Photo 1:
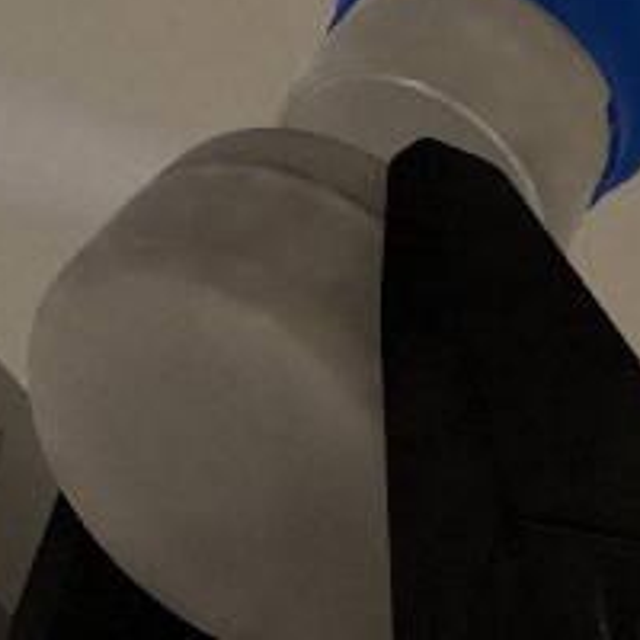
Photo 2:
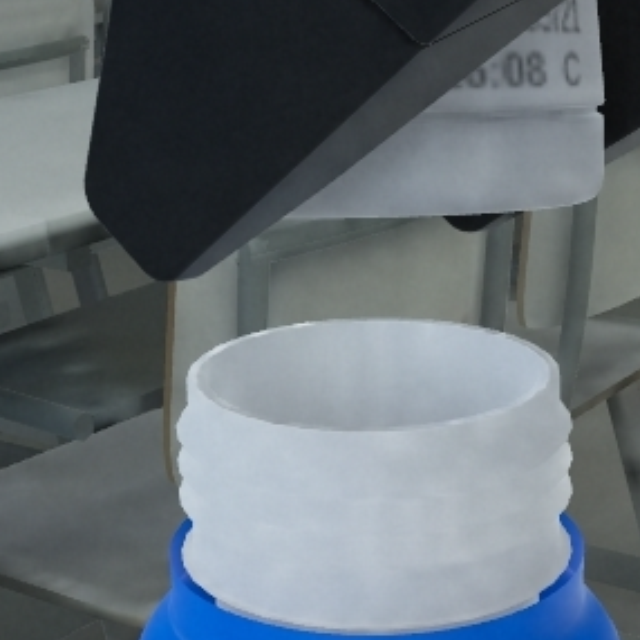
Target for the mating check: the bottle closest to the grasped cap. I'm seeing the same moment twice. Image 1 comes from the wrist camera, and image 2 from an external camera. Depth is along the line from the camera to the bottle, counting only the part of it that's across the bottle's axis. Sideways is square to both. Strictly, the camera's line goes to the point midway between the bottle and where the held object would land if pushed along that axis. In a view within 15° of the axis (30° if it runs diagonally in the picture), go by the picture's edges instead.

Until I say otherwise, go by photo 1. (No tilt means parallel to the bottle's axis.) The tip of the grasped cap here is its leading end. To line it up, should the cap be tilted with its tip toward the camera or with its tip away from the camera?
Tilt it 9.1° with its tip toward the camera.
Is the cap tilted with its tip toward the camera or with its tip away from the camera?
It's tilted 9.1° with its tip away from the camera.
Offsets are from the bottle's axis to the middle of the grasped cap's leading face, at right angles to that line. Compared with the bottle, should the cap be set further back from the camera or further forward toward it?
Further forward
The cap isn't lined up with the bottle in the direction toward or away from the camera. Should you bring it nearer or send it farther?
Nearer
